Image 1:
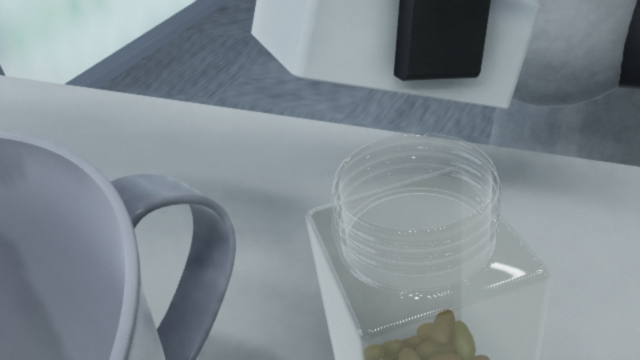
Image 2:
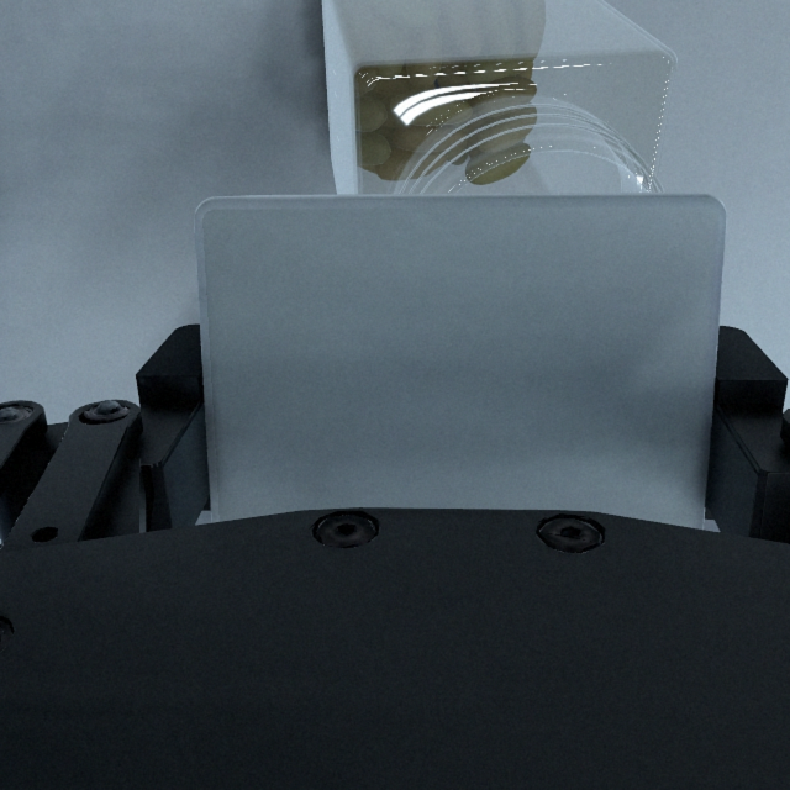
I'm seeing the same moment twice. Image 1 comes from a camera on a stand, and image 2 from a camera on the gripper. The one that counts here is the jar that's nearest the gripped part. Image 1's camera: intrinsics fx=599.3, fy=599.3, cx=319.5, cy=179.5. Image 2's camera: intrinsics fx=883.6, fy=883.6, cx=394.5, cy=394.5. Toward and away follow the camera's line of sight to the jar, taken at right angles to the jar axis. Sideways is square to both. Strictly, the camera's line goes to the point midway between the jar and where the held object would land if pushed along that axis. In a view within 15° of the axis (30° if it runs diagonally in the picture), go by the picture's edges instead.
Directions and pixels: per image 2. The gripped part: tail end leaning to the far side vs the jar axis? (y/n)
no
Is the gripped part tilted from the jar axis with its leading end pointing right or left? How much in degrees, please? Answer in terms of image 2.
right, 1 degree
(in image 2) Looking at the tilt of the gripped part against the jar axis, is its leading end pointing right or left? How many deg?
right, 1 degree
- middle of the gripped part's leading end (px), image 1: [368, 67]
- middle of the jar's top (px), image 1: [413, 177]
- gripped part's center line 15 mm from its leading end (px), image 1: [381, 12]
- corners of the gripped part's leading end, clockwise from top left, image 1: [249, 32], [417, 61], [512, 110], [293, 77]
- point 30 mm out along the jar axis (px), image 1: [408, 81]
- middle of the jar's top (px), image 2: [540, 276]
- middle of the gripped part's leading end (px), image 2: [454, 401]
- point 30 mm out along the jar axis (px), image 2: [596, 382]
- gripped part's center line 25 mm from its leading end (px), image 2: [452, 452]
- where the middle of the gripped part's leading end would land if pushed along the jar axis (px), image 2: [426, 305]
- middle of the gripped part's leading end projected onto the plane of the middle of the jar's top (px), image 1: [376, 146]
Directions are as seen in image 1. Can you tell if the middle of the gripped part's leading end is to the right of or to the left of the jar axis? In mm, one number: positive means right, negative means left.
-10.0
